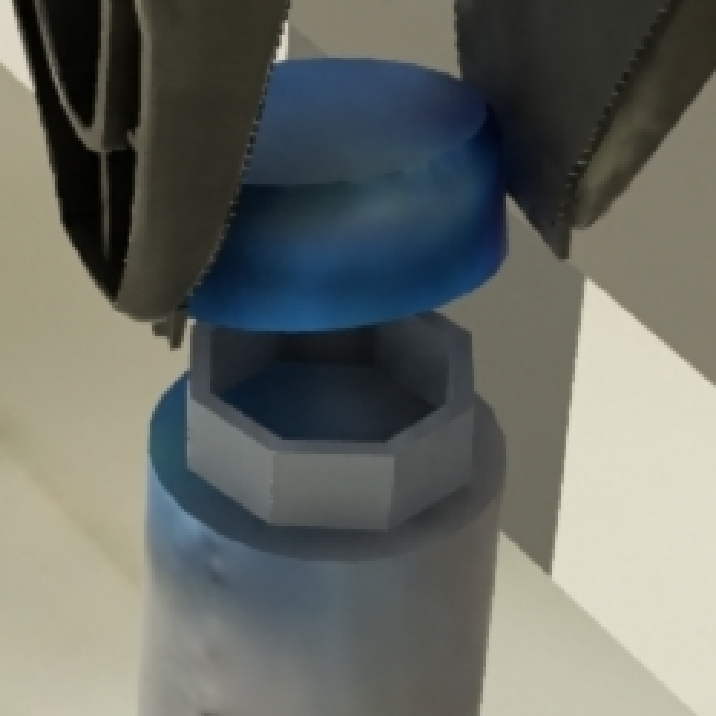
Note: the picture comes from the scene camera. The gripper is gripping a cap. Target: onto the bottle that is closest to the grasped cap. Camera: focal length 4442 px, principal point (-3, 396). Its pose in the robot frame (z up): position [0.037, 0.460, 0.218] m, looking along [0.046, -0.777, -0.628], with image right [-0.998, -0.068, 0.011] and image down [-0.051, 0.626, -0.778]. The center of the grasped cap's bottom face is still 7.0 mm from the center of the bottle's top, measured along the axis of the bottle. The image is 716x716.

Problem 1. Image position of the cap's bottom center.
(316, 254)
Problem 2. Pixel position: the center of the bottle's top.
(330, 363)
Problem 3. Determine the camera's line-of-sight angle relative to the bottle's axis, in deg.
52
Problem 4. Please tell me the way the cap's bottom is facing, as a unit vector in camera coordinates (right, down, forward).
[0.09, 0.91, 0.40]
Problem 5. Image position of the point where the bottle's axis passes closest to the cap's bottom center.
(336, 282)
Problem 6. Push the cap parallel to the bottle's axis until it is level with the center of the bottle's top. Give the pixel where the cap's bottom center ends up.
(311, 336)
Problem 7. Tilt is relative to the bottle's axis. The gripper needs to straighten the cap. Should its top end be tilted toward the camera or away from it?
toward
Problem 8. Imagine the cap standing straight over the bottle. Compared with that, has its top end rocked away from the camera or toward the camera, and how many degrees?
Away from the camera, 14 degrees.
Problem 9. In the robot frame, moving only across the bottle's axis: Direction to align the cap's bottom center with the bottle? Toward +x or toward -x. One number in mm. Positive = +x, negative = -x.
-1.4
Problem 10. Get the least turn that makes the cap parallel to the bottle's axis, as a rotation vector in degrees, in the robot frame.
[-15, -7, 0]
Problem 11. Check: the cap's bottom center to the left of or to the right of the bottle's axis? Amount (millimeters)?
1.5 mm left
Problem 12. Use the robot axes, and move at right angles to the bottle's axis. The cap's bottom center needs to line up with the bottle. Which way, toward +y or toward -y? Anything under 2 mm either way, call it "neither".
+y
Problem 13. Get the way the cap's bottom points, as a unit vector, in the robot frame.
[-0.12, 0.25, -0.96]
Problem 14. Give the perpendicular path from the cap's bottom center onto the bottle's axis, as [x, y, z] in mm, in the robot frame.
[-1.4, 2.9, 0.0]
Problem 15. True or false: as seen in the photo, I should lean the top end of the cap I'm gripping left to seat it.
False
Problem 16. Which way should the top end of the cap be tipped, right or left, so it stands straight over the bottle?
It should be tipped right.
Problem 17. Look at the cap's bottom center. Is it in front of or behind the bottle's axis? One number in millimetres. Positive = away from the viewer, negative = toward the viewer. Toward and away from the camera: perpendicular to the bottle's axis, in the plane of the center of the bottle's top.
2.9
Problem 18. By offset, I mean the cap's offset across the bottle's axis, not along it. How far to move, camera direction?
2.9 mm toward the camera.
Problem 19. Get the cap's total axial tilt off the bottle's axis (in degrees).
16
